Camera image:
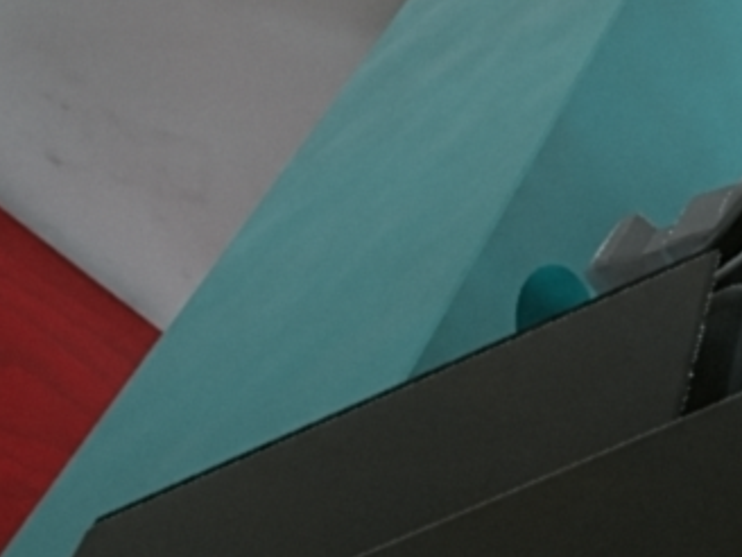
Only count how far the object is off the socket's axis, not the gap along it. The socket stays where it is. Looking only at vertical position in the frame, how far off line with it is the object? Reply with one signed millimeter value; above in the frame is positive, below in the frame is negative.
+3.0 mm
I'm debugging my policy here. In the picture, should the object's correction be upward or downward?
Downward
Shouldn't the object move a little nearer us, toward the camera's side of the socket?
No
